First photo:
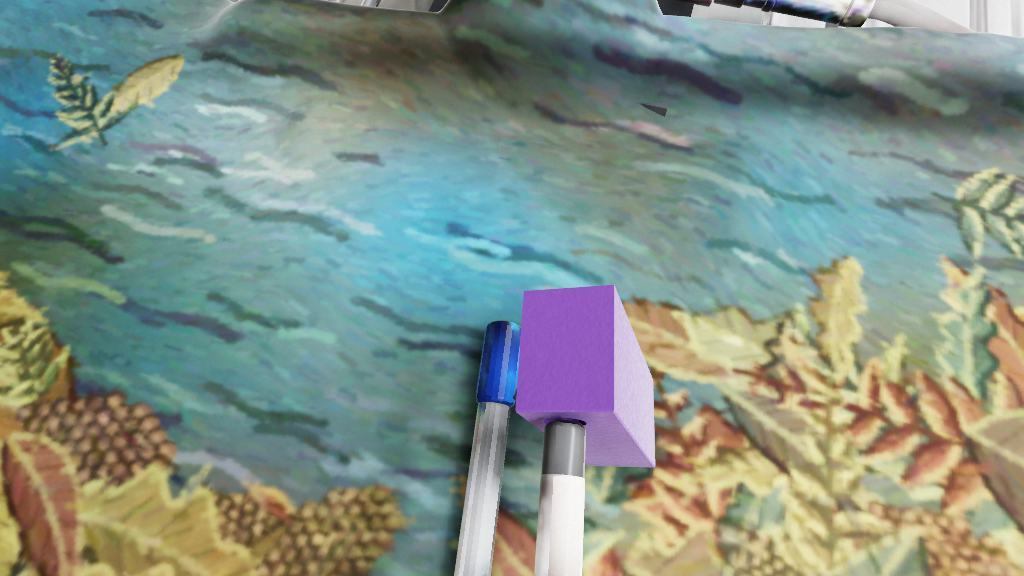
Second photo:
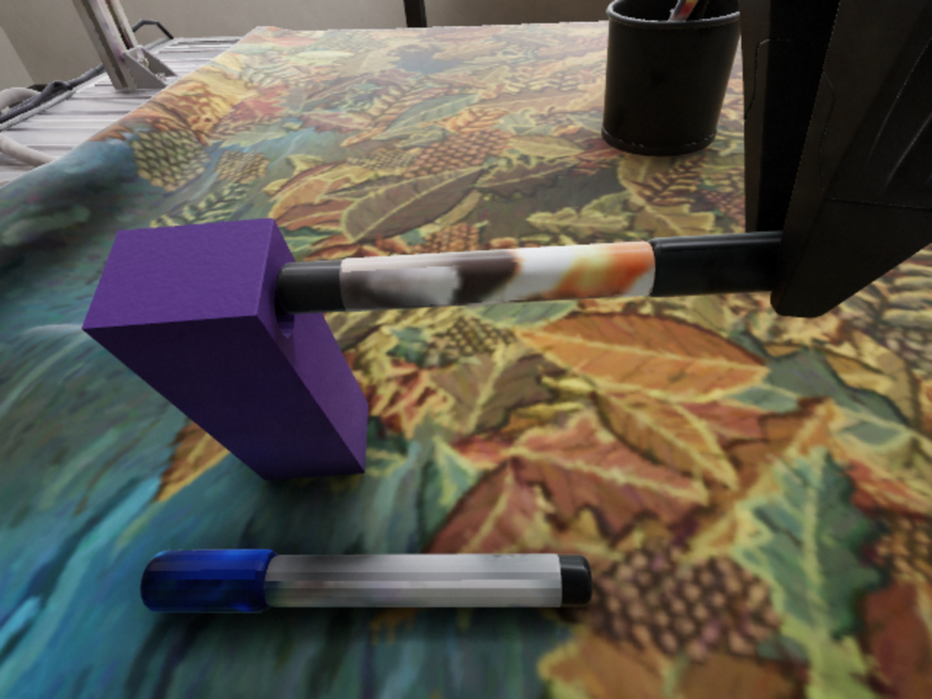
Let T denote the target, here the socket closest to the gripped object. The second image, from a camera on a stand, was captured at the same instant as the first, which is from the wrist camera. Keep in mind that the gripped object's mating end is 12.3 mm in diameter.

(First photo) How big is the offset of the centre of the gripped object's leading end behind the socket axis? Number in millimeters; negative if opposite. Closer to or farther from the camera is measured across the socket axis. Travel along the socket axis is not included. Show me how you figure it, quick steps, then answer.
The first photo: leading end at (565, 422), socket at (564, 422)
The second photo: leading end at (282, 289), socket at (285, 309)
Let g be the gap along the axis, d the offset away from the first photo's camera, and s the offset to the right in the first photo
s ≈ 0.3 mm
In the first photo it looks 0.1 mm out along the axis: 0.98 g + 0.2 d = 0.1
In the second photo it looks -4.8 mm across the axis (down is positive): 0.78 d - 0.63 s = -4.8
Solving: g = 1.3 mm, d = -5.9 mm
Answer: -5.9
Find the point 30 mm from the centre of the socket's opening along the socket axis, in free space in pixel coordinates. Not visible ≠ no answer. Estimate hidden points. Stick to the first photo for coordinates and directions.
(560, 531)
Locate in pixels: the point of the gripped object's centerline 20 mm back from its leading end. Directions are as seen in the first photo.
(561, 496)
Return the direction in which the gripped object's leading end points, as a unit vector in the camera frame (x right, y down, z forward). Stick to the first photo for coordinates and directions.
[0.08, -0.92, 0.39]
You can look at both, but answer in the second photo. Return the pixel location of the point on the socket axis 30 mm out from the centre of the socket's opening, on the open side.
(408, 300)
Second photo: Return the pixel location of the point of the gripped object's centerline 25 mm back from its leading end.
(389, 283)
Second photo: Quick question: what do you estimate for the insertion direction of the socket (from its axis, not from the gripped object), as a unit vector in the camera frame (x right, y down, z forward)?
[-1.00, 0.07, 0.04]
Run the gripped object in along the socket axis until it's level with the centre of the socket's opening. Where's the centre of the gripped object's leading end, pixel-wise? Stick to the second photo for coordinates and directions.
(277, 289)
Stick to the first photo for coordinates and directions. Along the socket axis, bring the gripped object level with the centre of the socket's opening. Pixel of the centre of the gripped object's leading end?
(565, 418)
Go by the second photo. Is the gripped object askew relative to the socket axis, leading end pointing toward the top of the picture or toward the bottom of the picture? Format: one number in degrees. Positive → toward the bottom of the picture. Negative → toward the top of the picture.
-1
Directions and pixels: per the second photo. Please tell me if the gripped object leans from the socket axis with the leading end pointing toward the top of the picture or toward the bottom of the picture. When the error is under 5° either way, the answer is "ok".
ok
